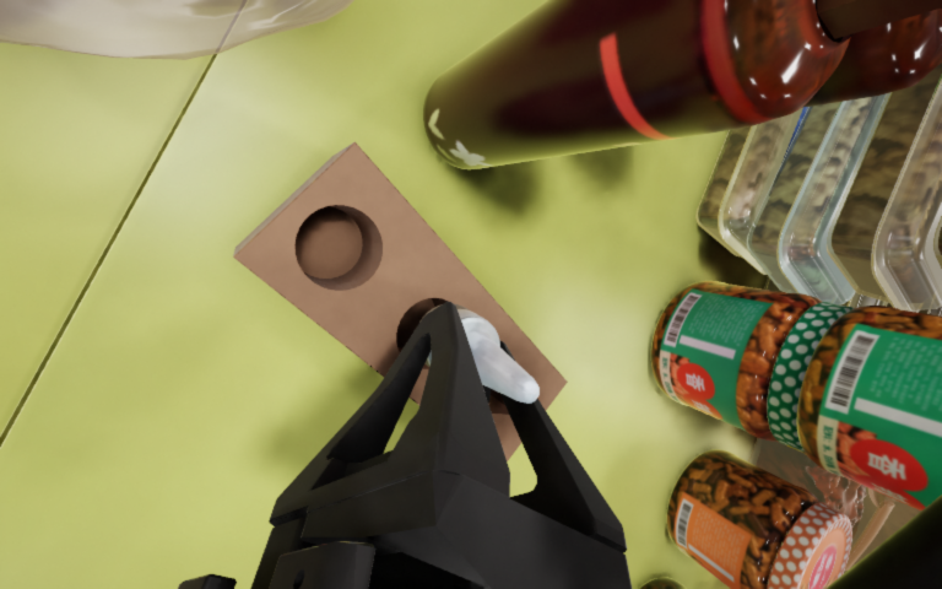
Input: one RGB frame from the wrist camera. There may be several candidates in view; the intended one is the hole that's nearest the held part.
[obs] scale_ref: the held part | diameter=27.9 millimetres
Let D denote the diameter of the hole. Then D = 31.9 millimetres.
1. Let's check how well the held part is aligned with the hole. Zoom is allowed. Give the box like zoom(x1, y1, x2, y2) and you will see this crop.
zoom(370, 260, 580, 470)
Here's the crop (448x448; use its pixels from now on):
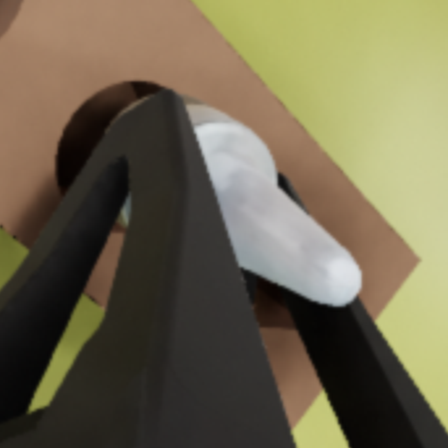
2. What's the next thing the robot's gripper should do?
Move the held part 1 mm left and 2 mm down in the image. Then slide it straight in.
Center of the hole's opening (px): [131, 157]
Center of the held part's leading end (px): [161, 162]
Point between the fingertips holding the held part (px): [203, 147]
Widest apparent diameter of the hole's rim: 158 px
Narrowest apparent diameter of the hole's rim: 137 px
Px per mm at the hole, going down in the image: 4.7
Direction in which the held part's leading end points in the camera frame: [-0.47, -0.20, 0.86]
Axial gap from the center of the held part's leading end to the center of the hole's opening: 12 mm
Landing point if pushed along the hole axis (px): [137, 147]
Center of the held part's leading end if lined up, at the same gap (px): [155, 173]
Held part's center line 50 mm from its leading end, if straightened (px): [310, 254]
